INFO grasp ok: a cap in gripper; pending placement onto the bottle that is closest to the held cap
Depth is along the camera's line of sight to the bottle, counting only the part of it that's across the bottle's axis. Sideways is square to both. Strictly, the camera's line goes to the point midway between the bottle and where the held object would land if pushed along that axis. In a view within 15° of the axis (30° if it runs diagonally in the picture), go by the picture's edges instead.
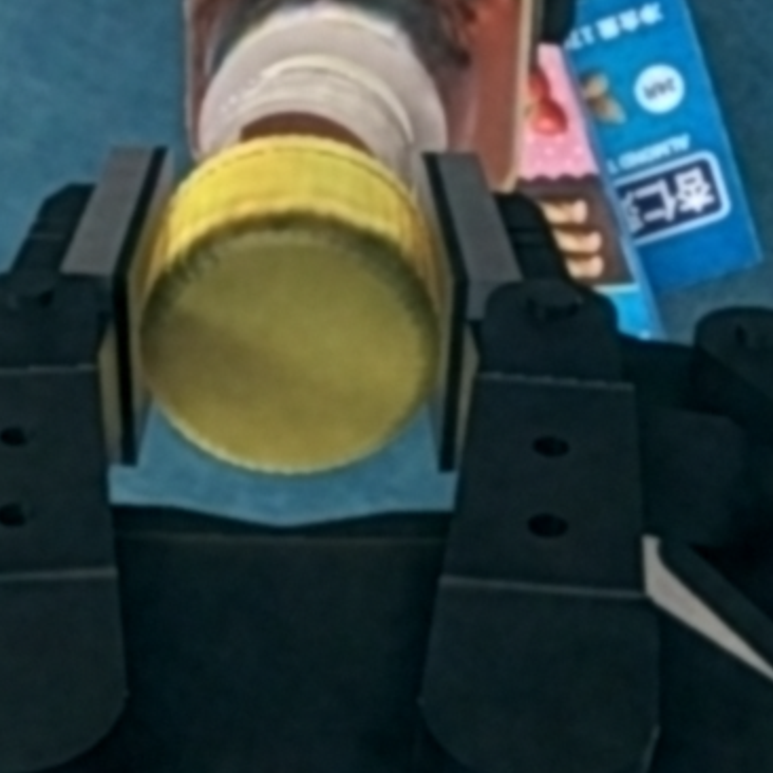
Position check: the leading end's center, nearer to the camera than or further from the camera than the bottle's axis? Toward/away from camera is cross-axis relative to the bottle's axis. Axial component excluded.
Further
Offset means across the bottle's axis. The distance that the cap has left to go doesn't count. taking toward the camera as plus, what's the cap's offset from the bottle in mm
-2 mm
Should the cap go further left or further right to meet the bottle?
left
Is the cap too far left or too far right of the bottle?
right
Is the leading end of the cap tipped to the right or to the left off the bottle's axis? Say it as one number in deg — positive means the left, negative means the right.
10
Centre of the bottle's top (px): (297, 195)
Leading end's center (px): (293, 256)
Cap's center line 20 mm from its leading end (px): (290, 353)
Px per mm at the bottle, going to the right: 8.2
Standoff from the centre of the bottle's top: 0.013 m
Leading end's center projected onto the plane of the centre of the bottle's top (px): (310, 213)
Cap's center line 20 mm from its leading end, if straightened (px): (260, 339)
